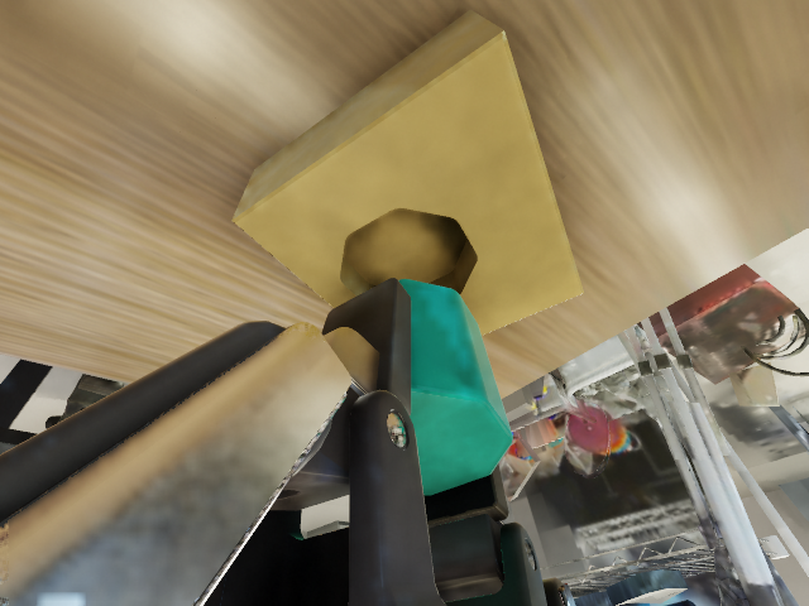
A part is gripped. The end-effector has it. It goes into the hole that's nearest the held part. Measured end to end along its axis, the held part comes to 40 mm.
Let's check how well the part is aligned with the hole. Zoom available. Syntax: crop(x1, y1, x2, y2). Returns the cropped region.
crop(230, 130, 630, 530)
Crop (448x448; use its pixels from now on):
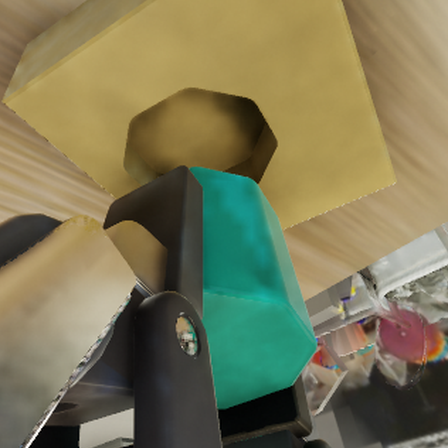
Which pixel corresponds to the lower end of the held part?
(205, 226)
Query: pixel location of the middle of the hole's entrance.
(200, 155)
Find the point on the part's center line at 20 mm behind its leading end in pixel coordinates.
(208, 281)
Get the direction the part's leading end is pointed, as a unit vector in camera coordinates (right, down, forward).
[-0.01, -0.57, 0.82]
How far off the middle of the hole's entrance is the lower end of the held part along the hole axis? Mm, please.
10.0 mm
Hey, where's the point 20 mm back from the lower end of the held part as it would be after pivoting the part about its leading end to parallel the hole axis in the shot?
(215, 291)
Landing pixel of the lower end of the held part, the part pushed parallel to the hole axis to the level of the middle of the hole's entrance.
(201, 200)
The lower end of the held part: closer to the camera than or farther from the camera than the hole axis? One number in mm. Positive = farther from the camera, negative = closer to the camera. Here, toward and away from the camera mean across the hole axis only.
+17.3
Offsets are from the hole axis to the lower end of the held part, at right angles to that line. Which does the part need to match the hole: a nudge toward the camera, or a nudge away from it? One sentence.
It needs a nudge toward the camera.
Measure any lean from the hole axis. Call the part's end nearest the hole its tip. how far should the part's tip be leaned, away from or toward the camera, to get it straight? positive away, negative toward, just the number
-12°
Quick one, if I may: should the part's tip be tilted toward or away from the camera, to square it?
Toward
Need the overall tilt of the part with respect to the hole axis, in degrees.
12
